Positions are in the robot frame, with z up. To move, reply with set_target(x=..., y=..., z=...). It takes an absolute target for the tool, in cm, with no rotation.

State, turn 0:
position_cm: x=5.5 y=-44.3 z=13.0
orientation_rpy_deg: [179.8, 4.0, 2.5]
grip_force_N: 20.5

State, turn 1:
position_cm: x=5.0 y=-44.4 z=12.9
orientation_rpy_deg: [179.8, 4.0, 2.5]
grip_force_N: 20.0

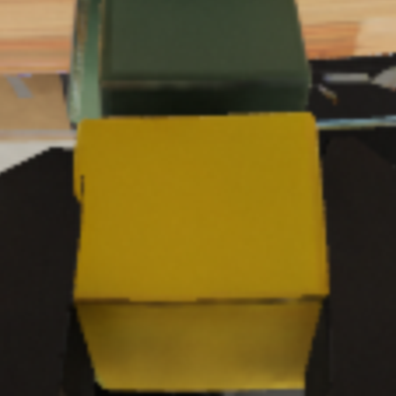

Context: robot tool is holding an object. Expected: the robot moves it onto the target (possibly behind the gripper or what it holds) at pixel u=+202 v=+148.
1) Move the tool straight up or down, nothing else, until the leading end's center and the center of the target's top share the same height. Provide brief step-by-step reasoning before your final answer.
Now at x=5.0 y=-44.4 z=12.9
Move by x=0.0 y=0.0 z=-0.6
x: 5.0 + 0.0 = 5.0
y: -44.4 + 0.0 = -44.4
z: 12.9 - 0.6 = 12.3
Final answer: set_target(x=5.0, y=-44.4, z=12.3)
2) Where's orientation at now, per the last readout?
[179.8, 4.0, 2.5]
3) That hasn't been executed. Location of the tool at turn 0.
x=5.5 y=-44.3 z=13.0
